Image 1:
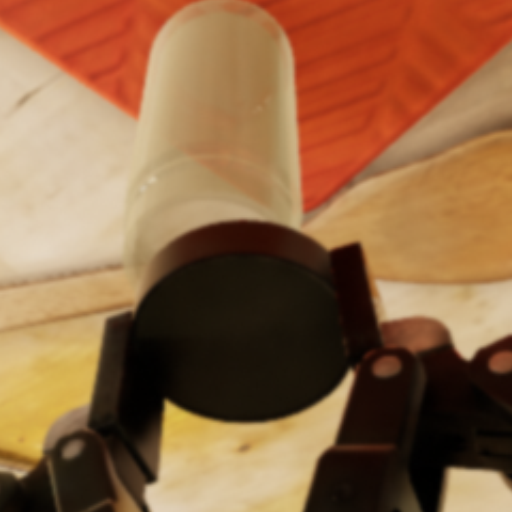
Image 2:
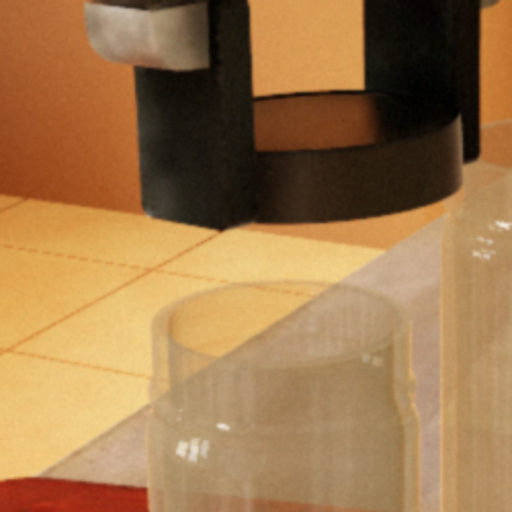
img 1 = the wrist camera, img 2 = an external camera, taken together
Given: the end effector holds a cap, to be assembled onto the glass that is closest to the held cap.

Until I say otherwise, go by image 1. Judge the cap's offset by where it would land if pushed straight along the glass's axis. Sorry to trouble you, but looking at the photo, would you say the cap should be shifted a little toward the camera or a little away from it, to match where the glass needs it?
away

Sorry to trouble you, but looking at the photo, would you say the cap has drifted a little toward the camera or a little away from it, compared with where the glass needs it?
toward

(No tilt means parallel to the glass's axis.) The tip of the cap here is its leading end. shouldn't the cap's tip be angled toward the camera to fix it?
yes

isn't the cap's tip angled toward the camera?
no

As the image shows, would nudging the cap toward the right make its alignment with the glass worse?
Yes

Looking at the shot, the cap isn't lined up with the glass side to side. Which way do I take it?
Left
